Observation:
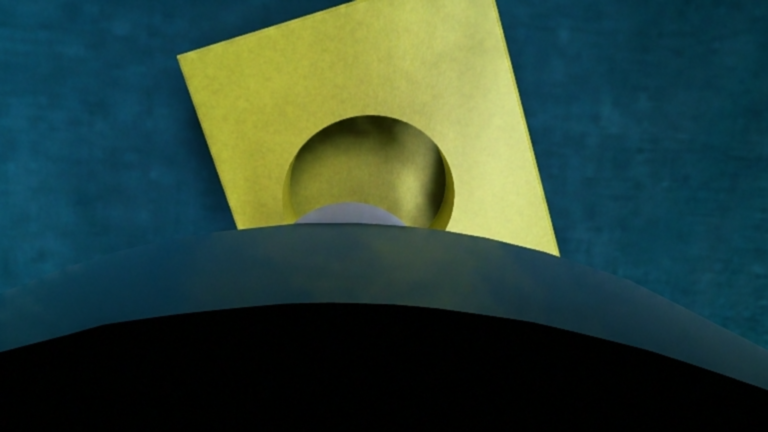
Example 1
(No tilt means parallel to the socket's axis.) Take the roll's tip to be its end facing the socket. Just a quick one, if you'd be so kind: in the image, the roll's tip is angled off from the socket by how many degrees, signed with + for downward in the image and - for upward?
+7°
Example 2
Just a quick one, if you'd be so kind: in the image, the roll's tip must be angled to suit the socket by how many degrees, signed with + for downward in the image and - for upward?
-7°
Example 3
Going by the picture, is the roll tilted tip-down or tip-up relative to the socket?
tip-down
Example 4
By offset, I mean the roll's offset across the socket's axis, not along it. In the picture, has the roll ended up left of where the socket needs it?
Yes
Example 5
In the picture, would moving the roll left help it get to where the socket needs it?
No
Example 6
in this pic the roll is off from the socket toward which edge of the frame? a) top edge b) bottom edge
b
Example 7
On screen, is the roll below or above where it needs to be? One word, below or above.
below
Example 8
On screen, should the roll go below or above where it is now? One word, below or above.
above
